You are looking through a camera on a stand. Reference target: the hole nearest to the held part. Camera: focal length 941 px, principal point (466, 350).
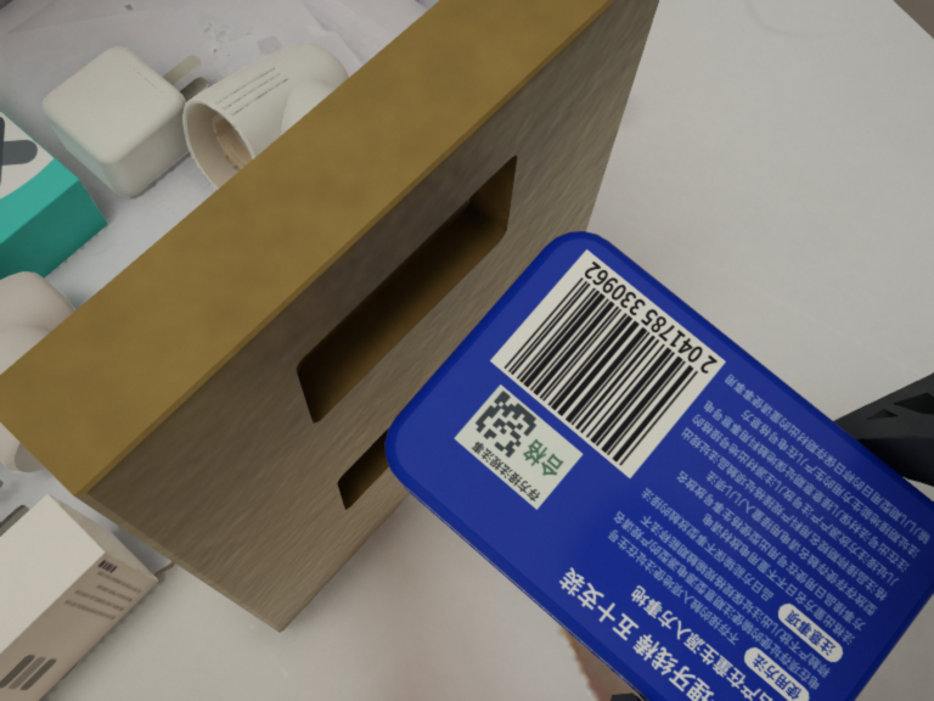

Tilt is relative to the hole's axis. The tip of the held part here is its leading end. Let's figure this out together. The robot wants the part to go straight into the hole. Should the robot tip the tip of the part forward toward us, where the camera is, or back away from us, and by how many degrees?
Back away from us, 5.4 degrees.

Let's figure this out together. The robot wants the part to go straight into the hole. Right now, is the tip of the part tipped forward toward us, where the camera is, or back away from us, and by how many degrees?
Forward toward us, 5.4 degrees.

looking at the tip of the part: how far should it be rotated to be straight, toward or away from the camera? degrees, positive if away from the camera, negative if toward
+5.4°

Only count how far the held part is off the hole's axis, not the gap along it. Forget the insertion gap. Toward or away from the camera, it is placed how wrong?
Too far away from the camera
